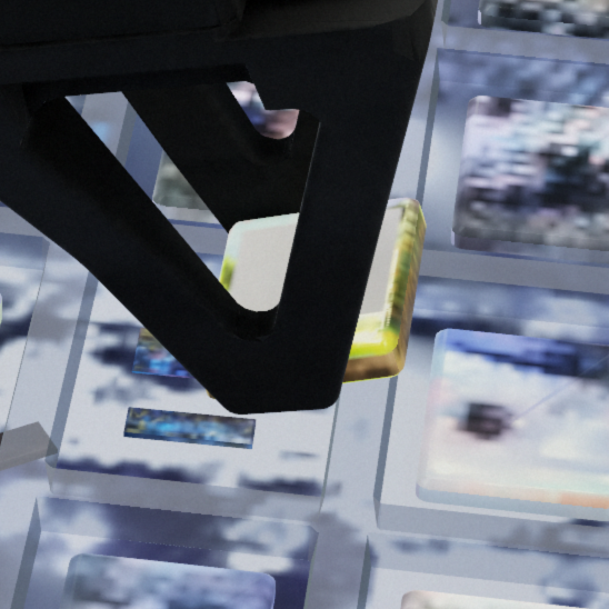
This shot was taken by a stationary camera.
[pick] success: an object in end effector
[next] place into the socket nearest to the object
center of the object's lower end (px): (319, 312)
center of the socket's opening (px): (205, 365)
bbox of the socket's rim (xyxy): [42, 241, 360, 497]
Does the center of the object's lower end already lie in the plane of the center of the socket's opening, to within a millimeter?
no
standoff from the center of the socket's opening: 11 mm
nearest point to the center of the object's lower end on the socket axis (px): (208, 300)
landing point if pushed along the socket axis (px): (315, 378)
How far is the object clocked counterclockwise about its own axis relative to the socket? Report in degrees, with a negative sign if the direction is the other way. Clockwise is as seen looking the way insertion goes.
0
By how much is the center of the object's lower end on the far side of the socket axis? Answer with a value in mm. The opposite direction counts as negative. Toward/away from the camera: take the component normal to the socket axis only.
-1
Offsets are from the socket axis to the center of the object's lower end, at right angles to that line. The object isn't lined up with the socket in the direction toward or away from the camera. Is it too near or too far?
Too near
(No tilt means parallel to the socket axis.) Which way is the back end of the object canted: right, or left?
It's canted left.
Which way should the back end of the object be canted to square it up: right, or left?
It should be canted right.
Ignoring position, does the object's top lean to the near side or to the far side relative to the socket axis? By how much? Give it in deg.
far side, 2°
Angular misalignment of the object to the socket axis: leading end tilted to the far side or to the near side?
near side
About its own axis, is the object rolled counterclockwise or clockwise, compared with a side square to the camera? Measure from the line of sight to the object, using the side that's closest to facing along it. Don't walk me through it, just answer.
clockwise
